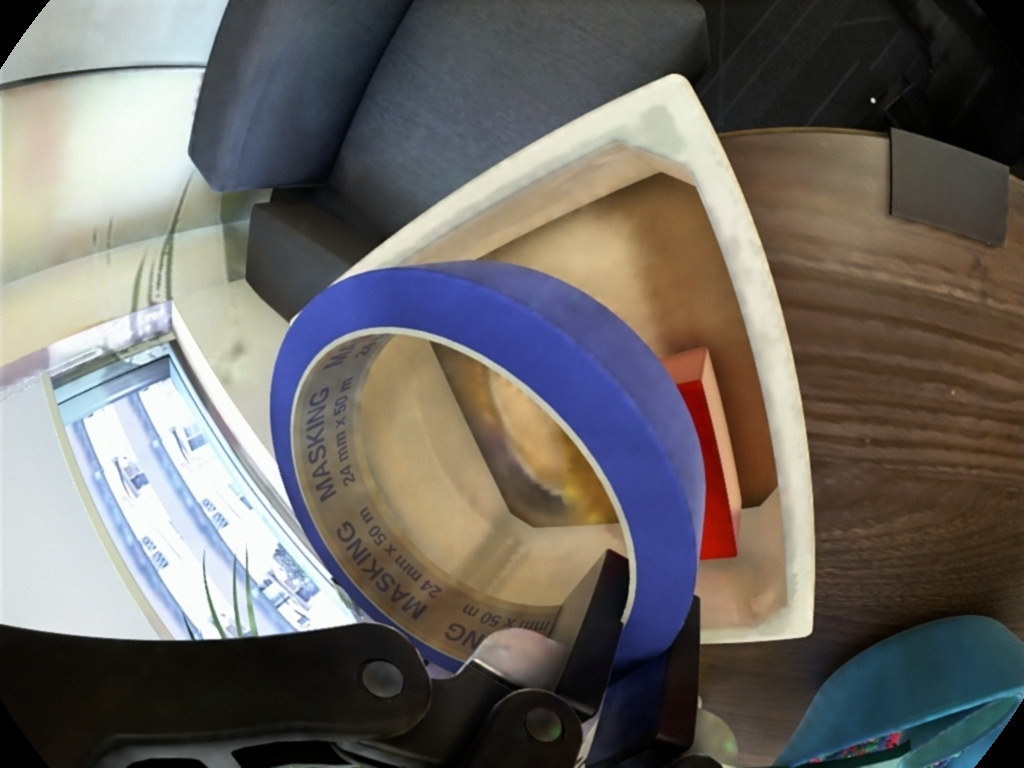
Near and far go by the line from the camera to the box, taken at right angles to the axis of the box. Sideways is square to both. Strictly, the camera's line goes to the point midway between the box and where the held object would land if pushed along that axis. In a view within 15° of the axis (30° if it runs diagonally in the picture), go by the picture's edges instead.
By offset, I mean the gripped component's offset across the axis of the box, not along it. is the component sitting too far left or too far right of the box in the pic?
too far left

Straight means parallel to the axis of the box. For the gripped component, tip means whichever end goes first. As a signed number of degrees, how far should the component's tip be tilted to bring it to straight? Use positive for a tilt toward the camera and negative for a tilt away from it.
+5.6°

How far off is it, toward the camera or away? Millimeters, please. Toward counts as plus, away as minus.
+0.6 mm

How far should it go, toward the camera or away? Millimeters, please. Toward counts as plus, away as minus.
-0.6 mm
